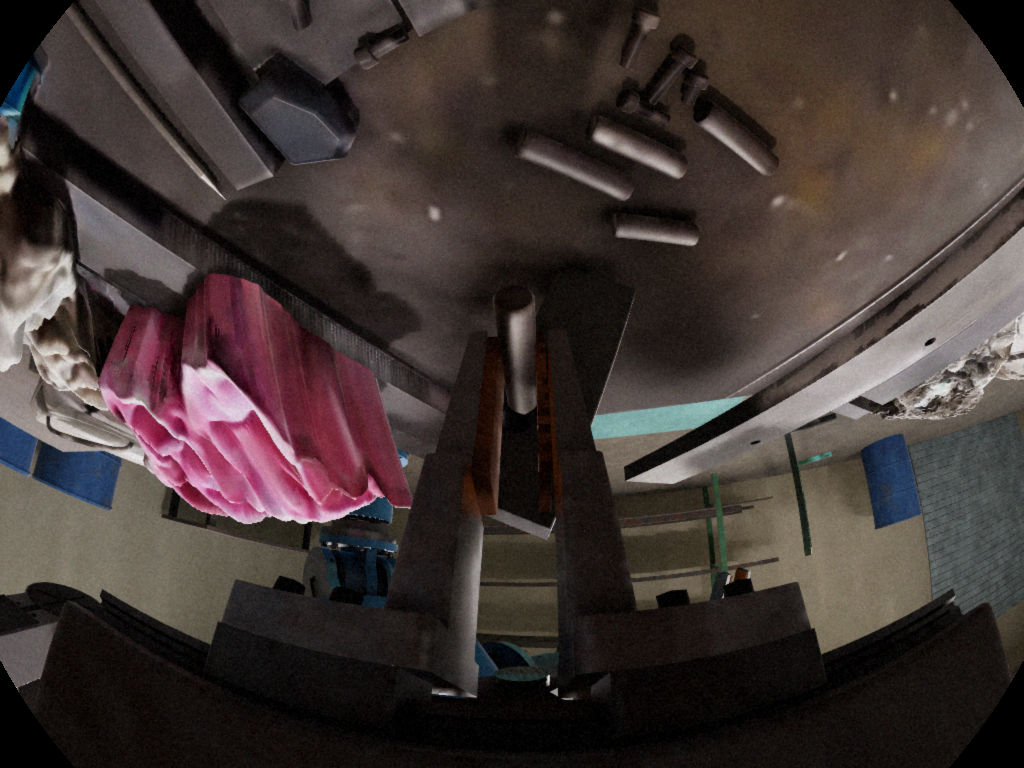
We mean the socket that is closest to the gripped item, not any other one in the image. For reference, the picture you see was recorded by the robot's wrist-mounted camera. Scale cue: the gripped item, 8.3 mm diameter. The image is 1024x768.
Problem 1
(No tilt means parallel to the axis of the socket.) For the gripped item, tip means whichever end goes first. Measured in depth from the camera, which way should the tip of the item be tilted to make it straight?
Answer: Away from the camera
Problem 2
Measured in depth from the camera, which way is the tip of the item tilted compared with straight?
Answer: Toward the camera
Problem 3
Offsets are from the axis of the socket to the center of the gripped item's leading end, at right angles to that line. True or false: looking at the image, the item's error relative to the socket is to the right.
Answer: True
